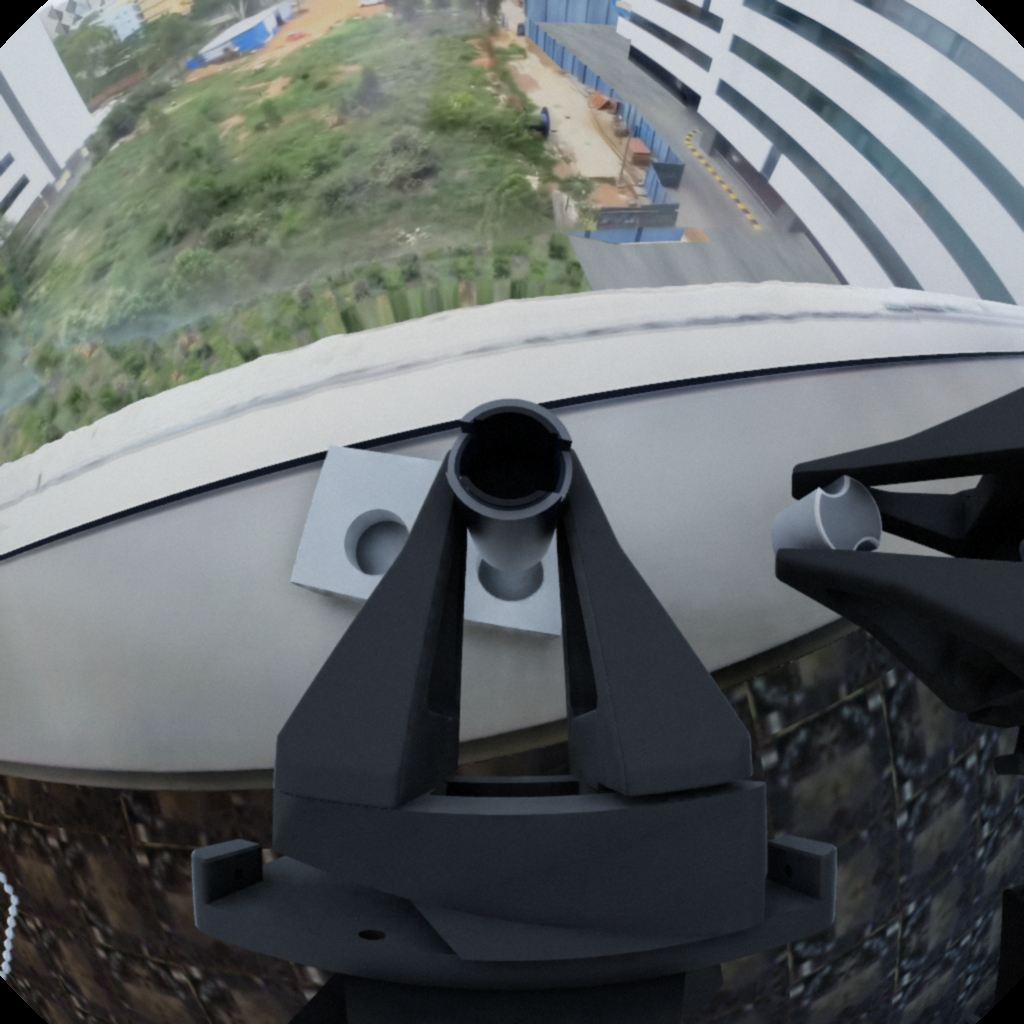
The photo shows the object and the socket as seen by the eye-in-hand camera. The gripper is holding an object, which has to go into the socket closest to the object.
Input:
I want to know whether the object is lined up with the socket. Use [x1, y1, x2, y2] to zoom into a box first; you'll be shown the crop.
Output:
[400, 390, 660, 650]
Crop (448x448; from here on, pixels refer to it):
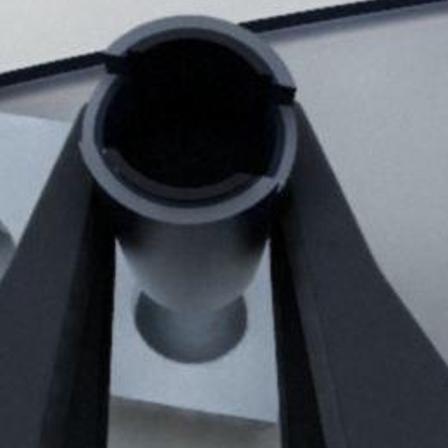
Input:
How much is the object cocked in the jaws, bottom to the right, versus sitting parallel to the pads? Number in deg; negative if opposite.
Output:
+0.3
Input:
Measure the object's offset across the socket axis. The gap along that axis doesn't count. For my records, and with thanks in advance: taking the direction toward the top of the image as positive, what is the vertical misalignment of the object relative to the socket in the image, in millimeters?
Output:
+5 mm
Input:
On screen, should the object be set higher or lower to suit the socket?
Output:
lower
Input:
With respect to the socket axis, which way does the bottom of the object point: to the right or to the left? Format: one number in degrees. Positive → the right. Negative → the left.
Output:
+1.5
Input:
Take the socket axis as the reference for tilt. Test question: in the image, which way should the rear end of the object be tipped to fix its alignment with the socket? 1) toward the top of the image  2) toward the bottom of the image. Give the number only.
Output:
1
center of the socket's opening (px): (192, 303)
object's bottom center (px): (193, 247)
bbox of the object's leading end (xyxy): [126, 183, 260, 313]
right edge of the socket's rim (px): (253, 303)
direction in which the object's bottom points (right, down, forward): [0.01, 0.27, 0.96]
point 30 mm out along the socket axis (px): (194, 267)
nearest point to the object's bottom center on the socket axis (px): (194, 275)
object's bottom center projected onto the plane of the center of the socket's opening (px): (191, 279)
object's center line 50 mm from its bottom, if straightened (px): (200, 133)
